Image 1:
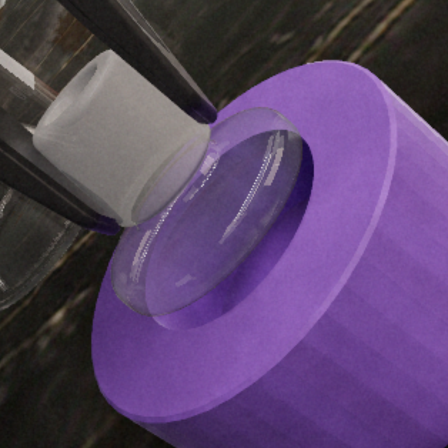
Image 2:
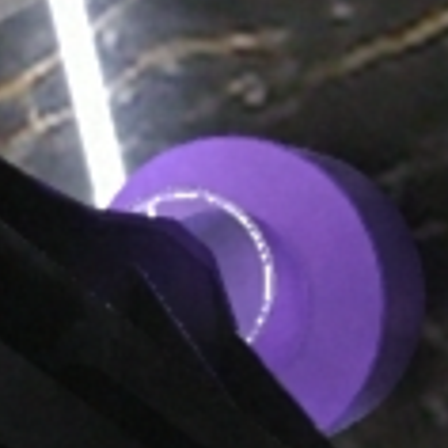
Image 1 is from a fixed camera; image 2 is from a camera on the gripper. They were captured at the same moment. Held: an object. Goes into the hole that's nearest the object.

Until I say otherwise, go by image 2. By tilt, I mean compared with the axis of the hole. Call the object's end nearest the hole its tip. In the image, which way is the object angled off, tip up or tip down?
Tip up

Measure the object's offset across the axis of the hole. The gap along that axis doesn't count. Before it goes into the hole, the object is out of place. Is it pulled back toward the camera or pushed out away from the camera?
Pushed out

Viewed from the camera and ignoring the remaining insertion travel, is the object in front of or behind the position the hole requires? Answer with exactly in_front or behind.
behind

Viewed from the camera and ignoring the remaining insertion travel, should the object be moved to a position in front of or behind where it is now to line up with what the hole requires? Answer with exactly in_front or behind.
in_front

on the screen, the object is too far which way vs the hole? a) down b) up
b

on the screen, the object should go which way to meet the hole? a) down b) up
a

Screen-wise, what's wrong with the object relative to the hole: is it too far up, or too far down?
It's too far up on the screen.
